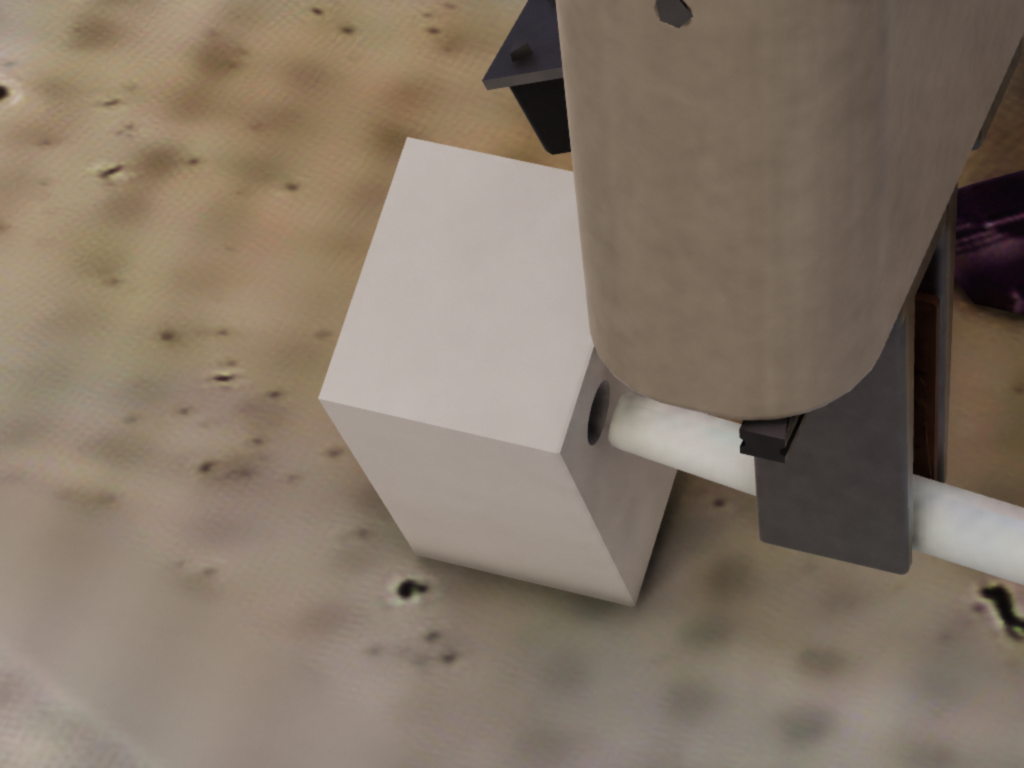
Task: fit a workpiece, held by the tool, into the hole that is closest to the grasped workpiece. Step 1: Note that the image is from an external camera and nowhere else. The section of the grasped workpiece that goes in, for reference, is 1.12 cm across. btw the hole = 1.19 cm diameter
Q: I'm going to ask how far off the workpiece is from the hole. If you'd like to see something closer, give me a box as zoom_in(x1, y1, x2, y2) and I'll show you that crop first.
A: zoom_in(520, 310, 760, 550)
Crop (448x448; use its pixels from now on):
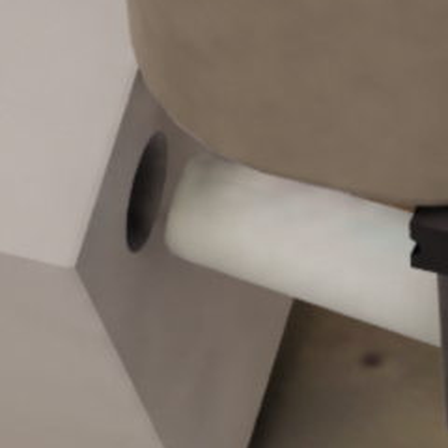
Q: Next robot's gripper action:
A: Swing the workpiece's rear end 4 degrees toward the top of the picture and 5 degrees to the near side, pivoting on its leading end. Move the workpiece 1.5 mm to the near side. Then slide it straight in.
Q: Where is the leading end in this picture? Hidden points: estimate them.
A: (177, 200)
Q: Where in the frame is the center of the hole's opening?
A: (147, 191)
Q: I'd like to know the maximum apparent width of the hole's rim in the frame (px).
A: 127 px
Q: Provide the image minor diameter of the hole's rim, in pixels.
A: 32 px
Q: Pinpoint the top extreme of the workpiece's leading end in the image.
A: (192, 150)
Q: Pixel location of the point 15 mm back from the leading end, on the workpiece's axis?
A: (327, 247)
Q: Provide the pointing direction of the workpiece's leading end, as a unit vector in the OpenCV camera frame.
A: [-0.94, -0.29, 0.19]
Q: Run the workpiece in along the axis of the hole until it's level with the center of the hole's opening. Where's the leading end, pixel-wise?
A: (150, 194)
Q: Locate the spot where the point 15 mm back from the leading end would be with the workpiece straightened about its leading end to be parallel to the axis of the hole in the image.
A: (328, 235)
